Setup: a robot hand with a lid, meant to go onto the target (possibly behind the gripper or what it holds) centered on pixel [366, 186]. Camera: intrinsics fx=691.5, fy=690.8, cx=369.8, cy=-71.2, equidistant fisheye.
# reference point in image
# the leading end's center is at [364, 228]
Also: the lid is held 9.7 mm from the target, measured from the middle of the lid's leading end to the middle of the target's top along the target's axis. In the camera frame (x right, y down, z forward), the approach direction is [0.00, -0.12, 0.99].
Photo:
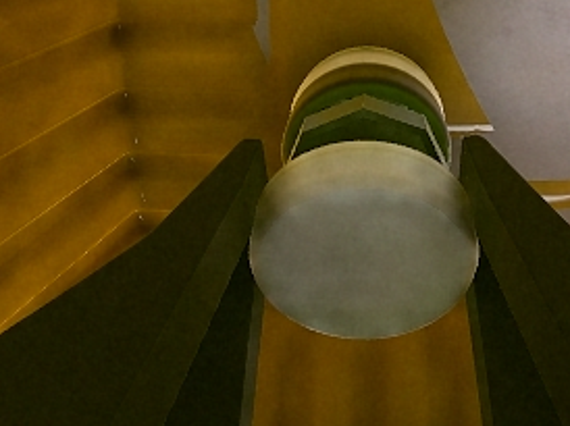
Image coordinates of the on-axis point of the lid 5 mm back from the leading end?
[364, 250]
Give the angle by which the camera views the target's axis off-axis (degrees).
28.4
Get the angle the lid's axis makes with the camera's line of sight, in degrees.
40.5
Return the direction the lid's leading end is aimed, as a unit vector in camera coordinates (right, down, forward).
[0.00, -0.27, 0.96]
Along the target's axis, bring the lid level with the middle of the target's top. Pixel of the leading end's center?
[364, 198]
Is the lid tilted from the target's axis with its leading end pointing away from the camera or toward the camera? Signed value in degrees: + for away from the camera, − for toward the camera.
-8.6
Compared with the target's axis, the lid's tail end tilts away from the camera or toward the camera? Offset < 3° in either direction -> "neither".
Away
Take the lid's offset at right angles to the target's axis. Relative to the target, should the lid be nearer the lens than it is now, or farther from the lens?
Nearer
